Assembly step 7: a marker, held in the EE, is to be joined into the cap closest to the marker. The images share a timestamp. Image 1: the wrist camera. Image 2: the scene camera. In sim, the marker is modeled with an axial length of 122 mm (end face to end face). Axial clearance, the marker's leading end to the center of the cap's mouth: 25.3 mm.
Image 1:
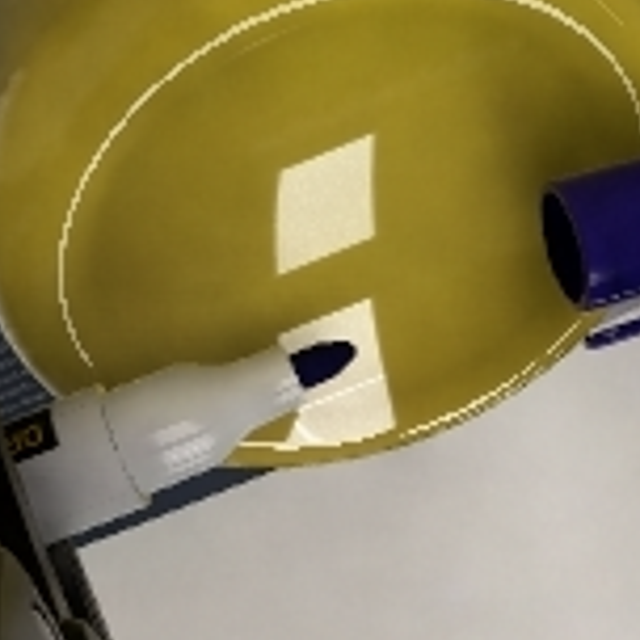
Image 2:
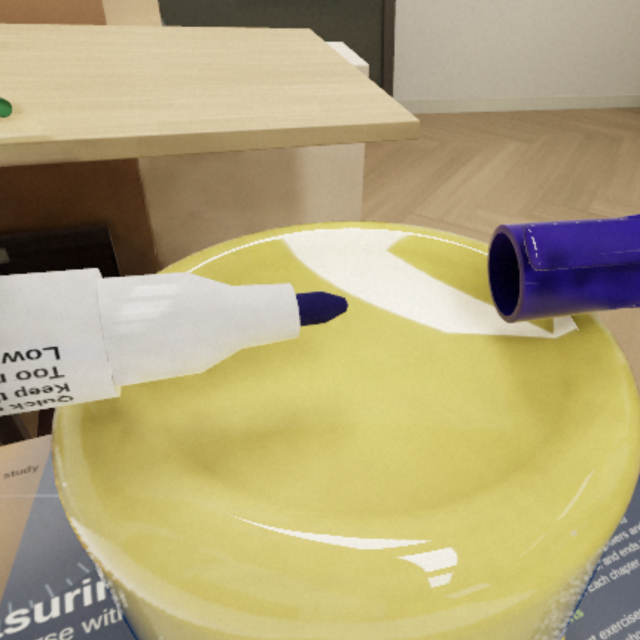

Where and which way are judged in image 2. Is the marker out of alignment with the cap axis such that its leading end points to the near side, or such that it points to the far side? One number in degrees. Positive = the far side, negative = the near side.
+10
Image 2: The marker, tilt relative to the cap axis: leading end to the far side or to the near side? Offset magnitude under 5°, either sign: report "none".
Far side
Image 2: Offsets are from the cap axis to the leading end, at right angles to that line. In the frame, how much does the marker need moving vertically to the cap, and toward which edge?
2.0 mm, toward the top edge
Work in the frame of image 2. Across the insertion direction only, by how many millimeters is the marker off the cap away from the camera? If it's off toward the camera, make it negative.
-5.5 mm
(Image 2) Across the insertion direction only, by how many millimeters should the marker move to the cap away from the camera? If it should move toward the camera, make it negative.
+5.5 mm
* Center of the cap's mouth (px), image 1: [562, 247]
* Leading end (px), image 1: [356, 347]
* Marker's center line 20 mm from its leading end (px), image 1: [193, 416]
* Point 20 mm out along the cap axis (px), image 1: [394, 292]
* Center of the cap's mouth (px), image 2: [503, 274]
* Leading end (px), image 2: [348, 304]
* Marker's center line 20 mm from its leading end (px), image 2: [189, 323]
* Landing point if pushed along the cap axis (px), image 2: [518, 286]
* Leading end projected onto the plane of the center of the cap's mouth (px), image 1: [566, 290]
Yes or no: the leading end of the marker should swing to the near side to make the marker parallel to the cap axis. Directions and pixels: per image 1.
No
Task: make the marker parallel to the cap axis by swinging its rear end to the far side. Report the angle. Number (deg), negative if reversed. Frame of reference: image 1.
-3
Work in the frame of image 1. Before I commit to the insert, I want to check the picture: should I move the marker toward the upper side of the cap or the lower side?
Move it toward the upper side in the picture.
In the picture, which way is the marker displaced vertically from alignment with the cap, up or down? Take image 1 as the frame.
Down
